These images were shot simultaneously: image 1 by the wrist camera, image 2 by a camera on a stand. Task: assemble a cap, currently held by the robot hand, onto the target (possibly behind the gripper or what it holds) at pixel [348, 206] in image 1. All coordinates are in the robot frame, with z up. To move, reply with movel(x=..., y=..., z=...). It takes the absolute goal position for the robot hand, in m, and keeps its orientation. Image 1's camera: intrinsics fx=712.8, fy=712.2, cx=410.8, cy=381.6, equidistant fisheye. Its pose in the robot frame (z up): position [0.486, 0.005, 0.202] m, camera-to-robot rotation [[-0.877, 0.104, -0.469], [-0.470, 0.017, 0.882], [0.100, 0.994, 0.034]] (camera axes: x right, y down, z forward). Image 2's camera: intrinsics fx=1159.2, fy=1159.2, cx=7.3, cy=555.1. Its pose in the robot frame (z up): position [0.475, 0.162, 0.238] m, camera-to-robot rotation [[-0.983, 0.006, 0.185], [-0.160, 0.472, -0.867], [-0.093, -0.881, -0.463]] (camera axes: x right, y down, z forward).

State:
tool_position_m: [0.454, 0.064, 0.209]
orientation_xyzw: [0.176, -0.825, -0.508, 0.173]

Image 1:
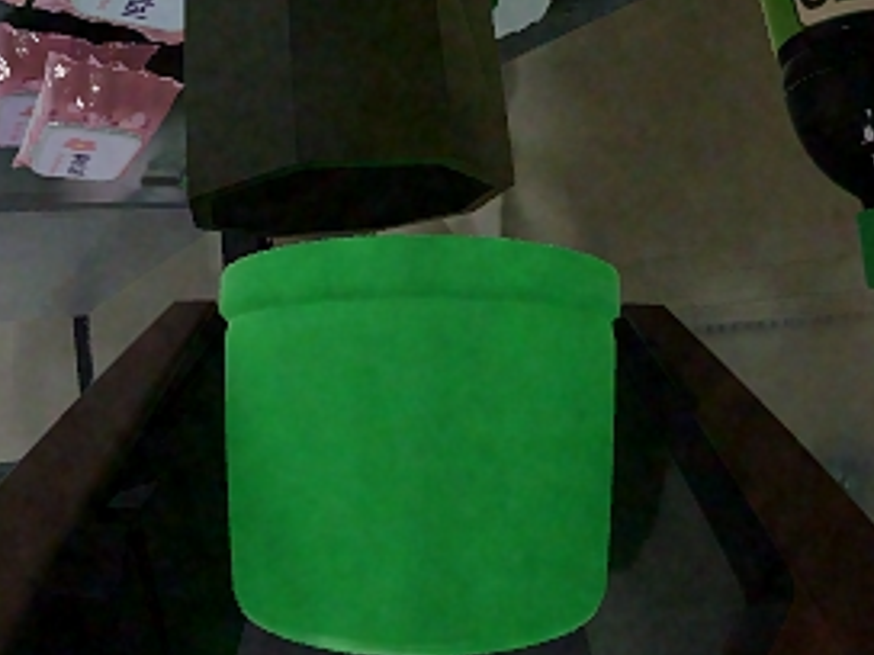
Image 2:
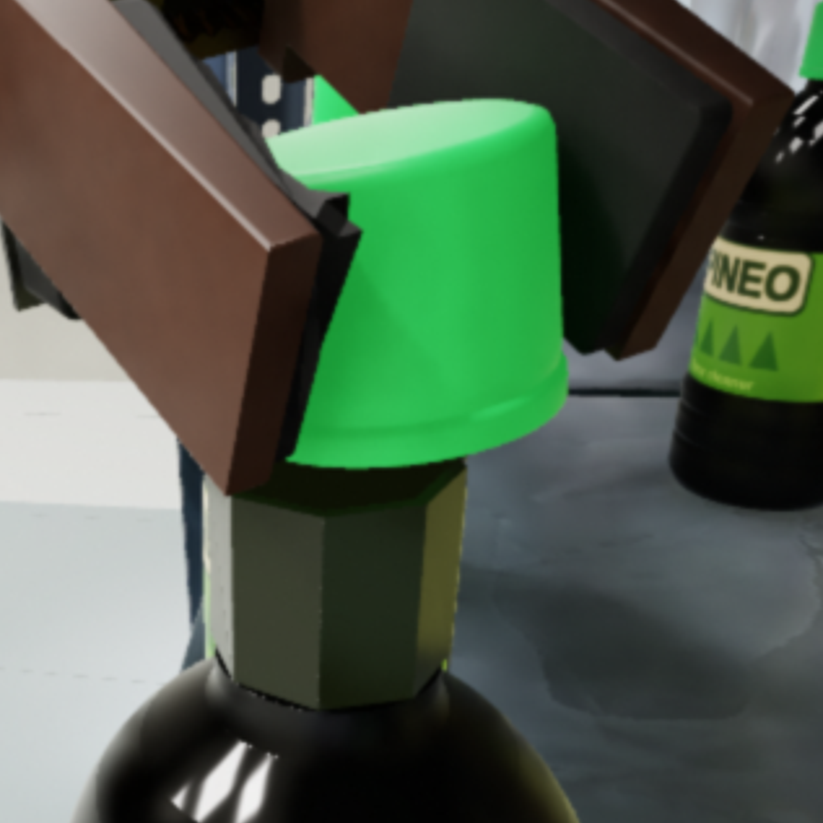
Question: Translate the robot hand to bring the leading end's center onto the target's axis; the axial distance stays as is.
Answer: movel(x=0.459, y=0.064, z=0.209)
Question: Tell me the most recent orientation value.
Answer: [0.176, -0.825, -0.508, 0.173]
